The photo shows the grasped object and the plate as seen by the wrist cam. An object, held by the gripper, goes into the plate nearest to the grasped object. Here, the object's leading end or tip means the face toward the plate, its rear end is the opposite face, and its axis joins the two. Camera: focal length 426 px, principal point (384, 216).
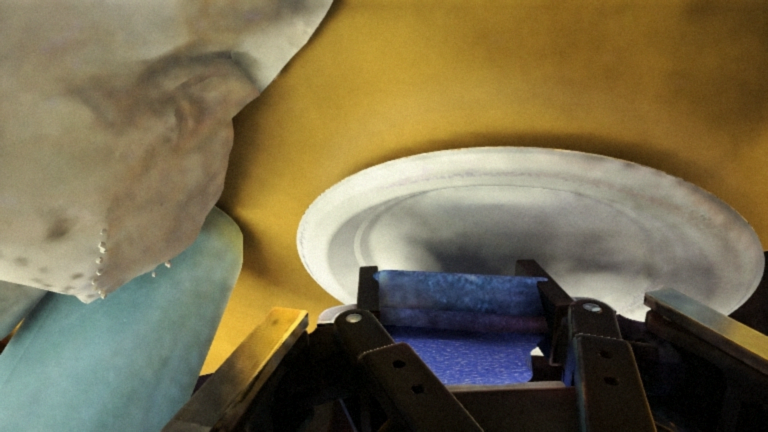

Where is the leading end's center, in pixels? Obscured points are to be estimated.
(455, 317)

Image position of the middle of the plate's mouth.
(498, 293)

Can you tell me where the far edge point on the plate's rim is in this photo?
(489, 346)

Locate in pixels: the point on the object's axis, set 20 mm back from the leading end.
(456, 363)

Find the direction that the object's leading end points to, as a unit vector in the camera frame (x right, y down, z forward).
[0.07, -0.86, 0.50]

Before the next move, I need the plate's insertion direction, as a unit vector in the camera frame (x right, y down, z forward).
[0.18, -0.83, 0.53]

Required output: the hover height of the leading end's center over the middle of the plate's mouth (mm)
7 mm

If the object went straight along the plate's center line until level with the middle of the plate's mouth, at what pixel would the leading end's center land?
(457, 302)

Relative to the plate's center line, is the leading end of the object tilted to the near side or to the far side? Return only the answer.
near side

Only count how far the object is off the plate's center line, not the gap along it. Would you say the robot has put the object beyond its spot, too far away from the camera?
Yes

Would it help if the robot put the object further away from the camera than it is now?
No

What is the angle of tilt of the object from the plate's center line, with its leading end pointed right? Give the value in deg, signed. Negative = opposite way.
-6
